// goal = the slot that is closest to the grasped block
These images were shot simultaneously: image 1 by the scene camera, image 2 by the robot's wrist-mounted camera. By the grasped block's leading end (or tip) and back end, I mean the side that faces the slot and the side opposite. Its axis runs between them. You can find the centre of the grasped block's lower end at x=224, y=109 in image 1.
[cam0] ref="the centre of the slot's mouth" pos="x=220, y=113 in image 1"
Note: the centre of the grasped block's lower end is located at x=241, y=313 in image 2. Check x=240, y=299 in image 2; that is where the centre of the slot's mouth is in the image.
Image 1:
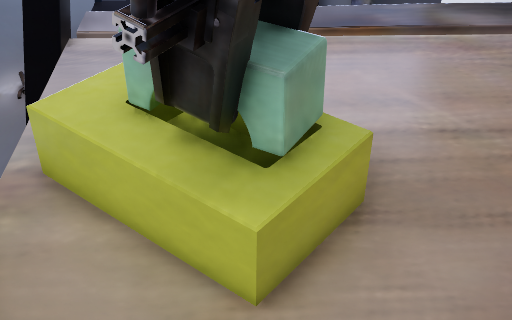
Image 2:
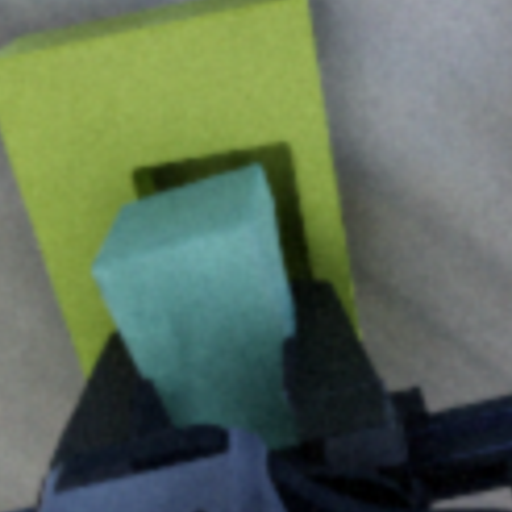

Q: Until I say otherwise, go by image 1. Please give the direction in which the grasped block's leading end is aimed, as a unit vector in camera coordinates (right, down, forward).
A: [-0.01, 0.80, 0.61]

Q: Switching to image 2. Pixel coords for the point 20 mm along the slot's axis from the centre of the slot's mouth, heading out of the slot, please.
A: x=236, y=346

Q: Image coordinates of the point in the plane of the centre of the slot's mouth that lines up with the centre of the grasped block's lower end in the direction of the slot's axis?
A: x=241, y=307

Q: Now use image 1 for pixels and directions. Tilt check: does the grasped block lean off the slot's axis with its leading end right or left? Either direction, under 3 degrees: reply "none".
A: none

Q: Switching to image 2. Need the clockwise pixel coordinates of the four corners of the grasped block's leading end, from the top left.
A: x=121, y=203, x=259, y=159, x=347, y=410, x=225, y=439

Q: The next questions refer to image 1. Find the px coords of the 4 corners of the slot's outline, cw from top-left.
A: x=123, y=102, x=186, y=69, x=324, y=125, x=266, y=169

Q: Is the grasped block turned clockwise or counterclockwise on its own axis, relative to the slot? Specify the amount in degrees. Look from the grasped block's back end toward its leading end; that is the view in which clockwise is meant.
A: counterclockwise, 7.6 degrees

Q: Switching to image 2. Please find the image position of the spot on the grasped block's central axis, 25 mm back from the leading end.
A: x=233, y=379

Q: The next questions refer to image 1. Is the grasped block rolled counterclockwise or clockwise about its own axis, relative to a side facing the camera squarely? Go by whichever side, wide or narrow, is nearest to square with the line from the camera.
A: clockwise

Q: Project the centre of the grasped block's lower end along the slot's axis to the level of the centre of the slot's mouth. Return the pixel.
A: x=224, y=115

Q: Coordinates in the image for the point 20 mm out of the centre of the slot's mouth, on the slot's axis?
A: x=219, y=61

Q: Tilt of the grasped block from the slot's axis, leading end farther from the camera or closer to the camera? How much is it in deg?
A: farther, 1.5 degrees

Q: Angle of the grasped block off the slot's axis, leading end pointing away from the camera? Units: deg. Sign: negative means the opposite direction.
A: 1.5

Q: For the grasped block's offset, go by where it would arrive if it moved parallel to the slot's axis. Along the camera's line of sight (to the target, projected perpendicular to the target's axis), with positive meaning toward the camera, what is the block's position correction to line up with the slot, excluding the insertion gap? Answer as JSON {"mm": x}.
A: {"mm": -1.5}

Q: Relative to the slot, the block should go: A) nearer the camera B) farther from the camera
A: B

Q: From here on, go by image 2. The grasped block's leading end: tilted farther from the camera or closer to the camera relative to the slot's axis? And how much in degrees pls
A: closer, 1.2 degrees

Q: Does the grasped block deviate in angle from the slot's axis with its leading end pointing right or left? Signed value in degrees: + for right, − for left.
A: 0.9

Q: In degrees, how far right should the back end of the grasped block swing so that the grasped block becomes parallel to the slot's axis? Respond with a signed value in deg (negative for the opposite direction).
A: 0.9
